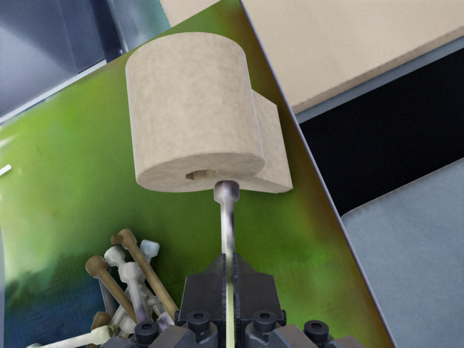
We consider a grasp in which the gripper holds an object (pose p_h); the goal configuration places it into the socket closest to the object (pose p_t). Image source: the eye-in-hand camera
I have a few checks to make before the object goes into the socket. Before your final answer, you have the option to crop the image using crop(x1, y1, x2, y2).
crop(130, 120, 290, 280)
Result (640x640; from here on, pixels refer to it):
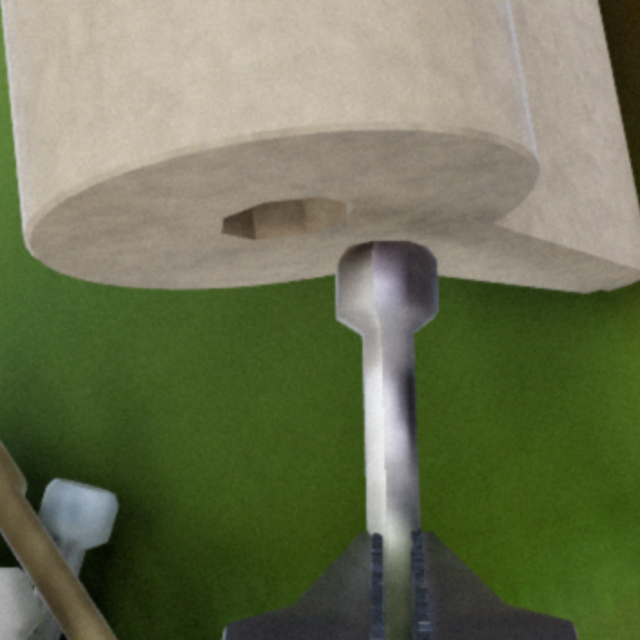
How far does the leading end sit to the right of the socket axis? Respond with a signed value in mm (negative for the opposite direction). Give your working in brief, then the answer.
Leading end at (385, 250), socket at (286, 219)
Gap along the axis ≈ 5.6 mm
Pushed straight in, it lands at (377, 200)
Its miss has a component of 92.3 px to the right
Scale that way ≈ 9.28 px/mm
Offset = 92.3 / 9.28 = 9.9 mm
Final answer: 9.9
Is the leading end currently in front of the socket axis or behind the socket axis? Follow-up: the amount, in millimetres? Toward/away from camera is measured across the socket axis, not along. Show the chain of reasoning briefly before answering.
Leading end at (385, 250), socket at (286, 219)
Gap along the axis ≈ 5.6 mm
Pushed straight in, it lands at (377, 200)
Its miss has a component of 4.9 px toward the viewer
Scale that way ≈ 2.61 px/mm
Offset = 4.9 / 2.61 = 1.9 mm
Final answer: In front, 1.9 mm
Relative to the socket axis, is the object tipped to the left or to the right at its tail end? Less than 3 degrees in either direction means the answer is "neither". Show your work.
Leading end at (385, 250)
30 mm back along its center line: (394, 535)
If it were straight, that would be at (429, 532)
The difference has a component of 35.3 px to the left
At about 9.82 px/mm, that's 35.3 / 9.82 = 3.6 mm
Its tail end leans asin(3.6 / 30) = 7° that way, so its leading end points to the right
Final answer: Left
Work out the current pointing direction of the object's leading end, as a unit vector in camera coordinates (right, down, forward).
[-0.03, -0.96, 0.27]
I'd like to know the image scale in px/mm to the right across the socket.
9.3
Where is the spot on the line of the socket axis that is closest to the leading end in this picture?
(293, 269)
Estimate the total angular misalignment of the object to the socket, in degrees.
7 degrees
